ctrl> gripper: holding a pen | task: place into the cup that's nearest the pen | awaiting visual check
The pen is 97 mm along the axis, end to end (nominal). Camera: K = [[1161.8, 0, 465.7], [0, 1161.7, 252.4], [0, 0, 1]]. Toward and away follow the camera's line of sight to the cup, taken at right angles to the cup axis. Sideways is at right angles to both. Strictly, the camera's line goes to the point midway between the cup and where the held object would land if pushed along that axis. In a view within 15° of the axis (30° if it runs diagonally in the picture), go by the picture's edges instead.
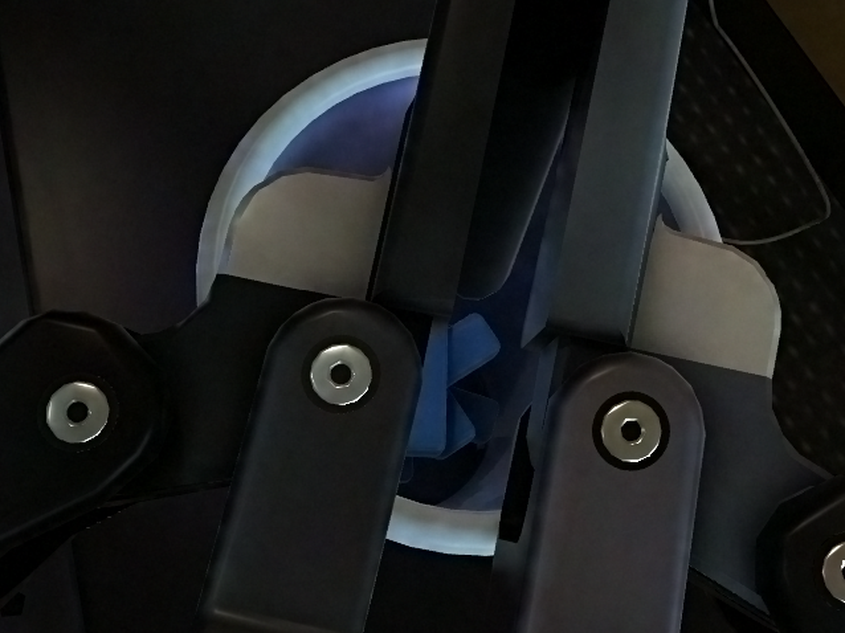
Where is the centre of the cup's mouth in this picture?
(478, 269)

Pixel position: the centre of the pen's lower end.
(472, 273)

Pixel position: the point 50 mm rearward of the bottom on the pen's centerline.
(518, 118)

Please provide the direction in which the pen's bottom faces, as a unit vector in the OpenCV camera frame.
[-0.10, 0.38, 0.92]

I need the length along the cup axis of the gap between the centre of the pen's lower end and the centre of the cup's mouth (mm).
7 mm

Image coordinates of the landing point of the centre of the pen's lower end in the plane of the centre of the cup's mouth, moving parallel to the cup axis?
(464, 287)

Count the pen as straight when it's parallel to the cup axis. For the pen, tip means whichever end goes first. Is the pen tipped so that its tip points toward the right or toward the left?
Its tip points toward the right.

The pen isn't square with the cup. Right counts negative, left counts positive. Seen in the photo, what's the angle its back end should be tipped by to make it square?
-4.6°

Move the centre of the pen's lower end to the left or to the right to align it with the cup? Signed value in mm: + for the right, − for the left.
1

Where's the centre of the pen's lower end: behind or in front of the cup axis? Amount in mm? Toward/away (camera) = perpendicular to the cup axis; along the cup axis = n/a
In front, 4 mm

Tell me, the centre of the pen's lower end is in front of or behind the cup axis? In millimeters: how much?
In front, 4 mm

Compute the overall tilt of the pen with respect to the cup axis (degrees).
4.8°
